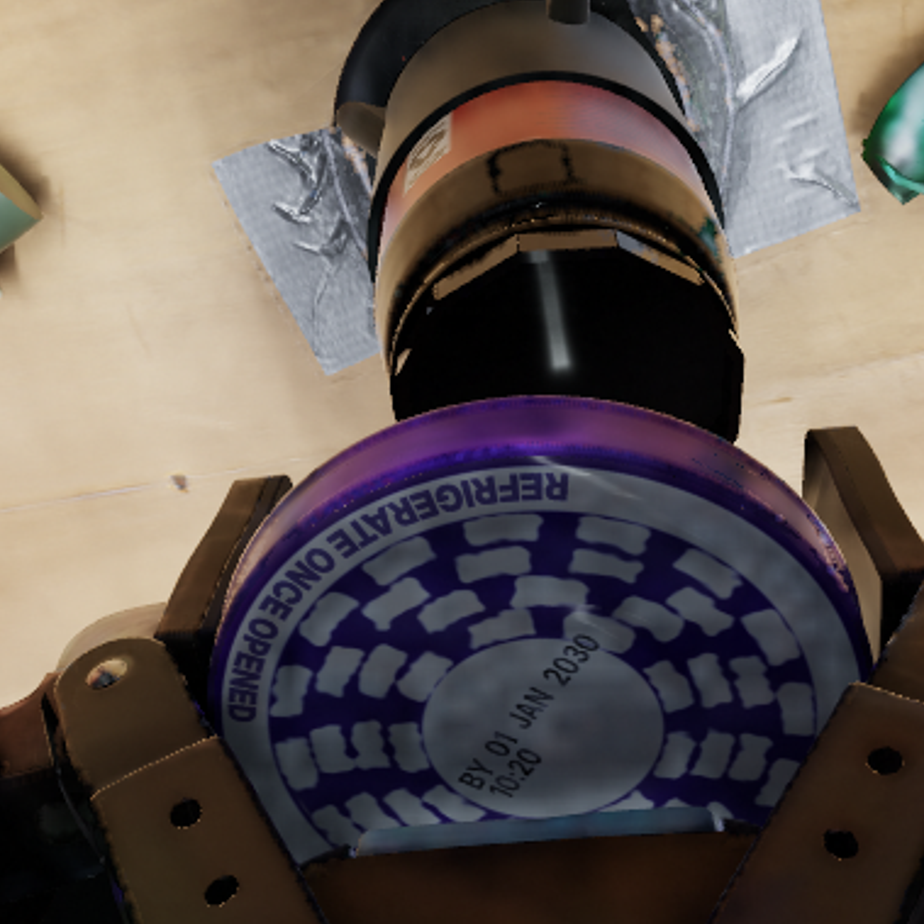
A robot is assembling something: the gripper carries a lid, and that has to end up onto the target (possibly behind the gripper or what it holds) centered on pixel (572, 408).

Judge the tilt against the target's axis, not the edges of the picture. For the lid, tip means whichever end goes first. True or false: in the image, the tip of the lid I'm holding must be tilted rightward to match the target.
False
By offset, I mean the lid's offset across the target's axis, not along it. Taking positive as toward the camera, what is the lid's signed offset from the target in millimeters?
+13.9 mm
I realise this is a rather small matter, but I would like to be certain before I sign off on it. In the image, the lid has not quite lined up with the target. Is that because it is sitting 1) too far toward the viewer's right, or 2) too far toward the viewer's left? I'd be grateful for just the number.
2
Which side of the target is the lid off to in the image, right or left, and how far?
Left, 7.7 mm
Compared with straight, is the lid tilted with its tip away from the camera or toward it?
It's tilted with its tip away from the camera.
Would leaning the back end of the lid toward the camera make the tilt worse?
Yes
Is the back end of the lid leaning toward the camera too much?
Yes
